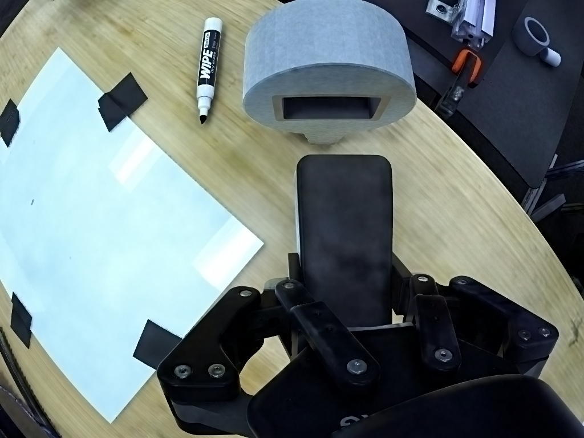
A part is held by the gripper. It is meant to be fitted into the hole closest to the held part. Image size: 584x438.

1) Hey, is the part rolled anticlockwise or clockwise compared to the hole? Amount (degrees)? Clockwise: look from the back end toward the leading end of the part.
3° clockwise
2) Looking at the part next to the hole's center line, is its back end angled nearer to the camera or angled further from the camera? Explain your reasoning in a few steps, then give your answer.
If it were straight, the part would be seen about 77° from end-on
It's seen about 75° from end-on
Its back end leans 77 - 75 = 2° nearer to the camera, so its leading end points further from the camera
Final answer: Nearer
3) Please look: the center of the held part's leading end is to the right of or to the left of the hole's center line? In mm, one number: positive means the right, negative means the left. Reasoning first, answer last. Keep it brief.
Leading end at [340, 159], hole at [330, 108]
Gap along the axis ≈ 32.7 mm
Pushed straight in, it lands at [337, 106]
Its miss has a component of 7.7 px to the right
Scale that way ≈ 1.67 px/mm
Offset = 7.7 / 1.67 = 4.6 mm
Final answer: 4.6
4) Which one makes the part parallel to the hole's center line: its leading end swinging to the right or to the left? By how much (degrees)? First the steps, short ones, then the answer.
Leading end at [340, 159]
50 mm back along its center line: [343, 247]
If it were straight, that would be at [343, 247]
The difference has a component of 0.2 px to the right
At about 1.8 px/mm, that's 0.2 / 1.8 = 0.1 mm
Its back end leans asin(0.1 / 50) = 0° that way
Final answer: 0°
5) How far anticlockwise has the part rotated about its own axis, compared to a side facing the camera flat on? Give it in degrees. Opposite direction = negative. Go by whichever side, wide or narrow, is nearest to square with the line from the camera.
-10
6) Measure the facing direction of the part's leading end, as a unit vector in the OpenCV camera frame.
[-0.01, -1.00, 0.07]
